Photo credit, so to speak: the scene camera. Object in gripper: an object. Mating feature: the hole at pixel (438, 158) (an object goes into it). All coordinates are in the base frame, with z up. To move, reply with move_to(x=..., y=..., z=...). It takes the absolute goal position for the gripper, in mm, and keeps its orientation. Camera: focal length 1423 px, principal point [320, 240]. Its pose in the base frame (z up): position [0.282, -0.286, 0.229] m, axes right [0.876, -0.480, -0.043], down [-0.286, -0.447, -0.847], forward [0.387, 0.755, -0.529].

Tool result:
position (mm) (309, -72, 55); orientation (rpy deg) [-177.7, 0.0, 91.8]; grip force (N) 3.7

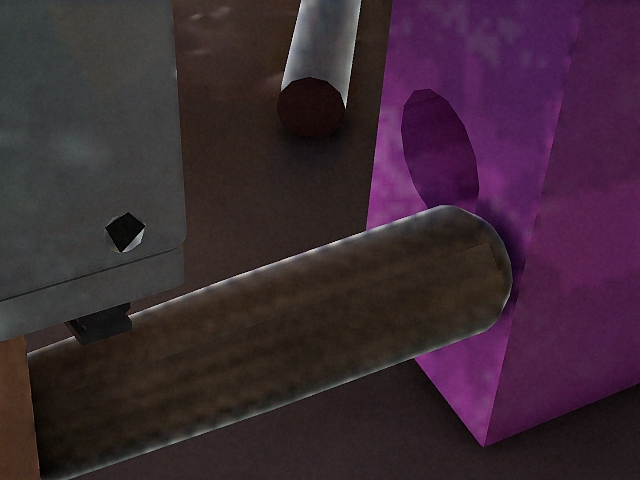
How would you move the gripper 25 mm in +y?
move_to(x=309, y=-47, z=55)

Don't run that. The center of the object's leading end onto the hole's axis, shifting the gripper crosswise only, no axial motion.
move_to(x=309, y=-47, z=68)
